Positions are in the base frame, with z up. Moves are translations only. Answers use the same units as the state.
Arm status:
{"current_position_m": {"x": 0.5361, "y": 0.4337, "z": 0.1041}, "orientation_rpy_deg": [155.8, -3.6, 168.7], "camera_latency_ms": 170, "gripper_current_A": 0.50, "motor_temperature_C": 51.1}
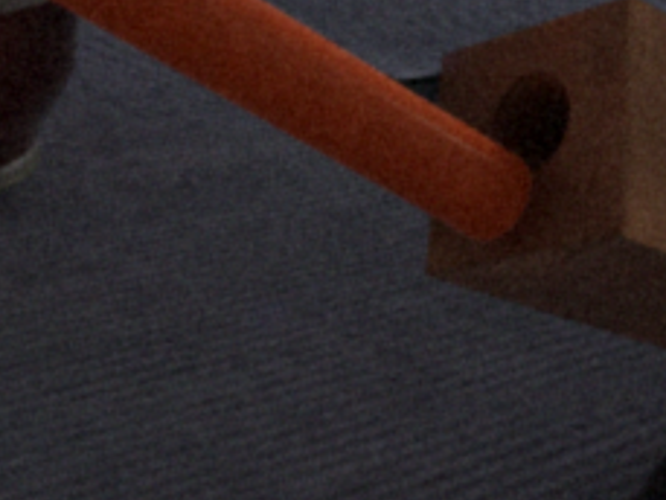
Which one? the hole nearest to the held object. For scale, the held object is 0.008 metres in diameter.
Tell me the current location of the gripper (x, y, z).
{"x": 0.5361, "y": 0.4337, "z": 0.1041}
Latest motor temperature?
51.1 C
